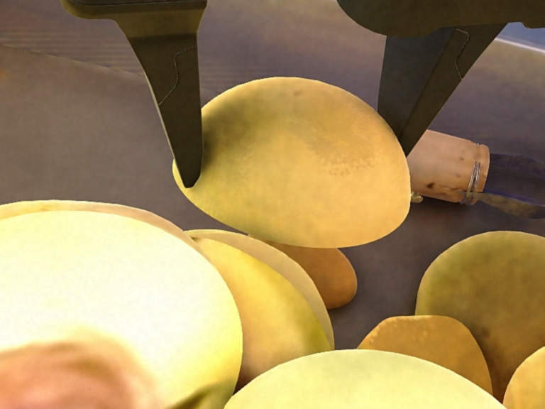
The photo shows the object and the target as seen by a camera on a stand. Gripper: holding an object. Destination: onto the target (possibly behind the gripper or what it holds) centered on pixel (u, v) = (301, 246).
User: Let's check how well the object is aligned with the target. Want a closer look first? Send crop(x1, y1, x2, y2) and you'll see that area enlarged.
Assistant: crop(110, 0, 450, 340)
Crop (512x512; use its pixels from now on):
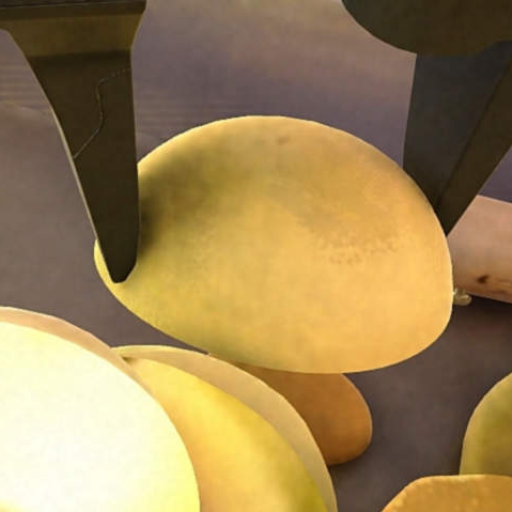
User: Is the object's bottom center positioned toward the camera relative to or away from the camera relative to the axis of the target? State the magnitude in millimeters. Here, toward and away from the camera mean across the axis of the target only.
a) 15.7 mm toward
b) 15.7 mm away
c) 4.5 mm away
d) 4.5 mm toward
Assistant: d
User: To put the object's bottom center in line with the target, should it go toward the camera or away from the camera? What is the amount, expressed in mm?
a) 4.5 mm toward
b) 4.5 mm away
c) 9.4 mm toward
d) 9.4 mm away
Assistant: b
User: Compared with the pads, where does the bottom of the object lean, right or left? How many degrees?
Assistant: Left, 2°
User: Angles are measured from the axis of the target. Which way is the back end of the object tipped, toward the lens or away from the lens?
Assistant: Away from the lens
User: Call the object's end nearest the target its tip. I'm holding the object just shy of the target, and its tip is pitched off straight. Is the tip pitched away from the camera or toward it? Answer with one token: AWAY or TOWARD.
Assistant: TOWARD
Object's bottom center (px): [273, 272]
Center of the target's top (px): [288, 371]
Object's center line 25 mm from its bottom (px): [291, 163]
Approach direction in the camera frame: [-0.16, 0.69, 0.70]
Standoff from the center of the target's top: 30.6 mm
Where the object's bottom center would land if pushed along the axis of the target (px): [247, 376]
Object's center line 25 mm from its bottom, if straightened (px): [297, 174]
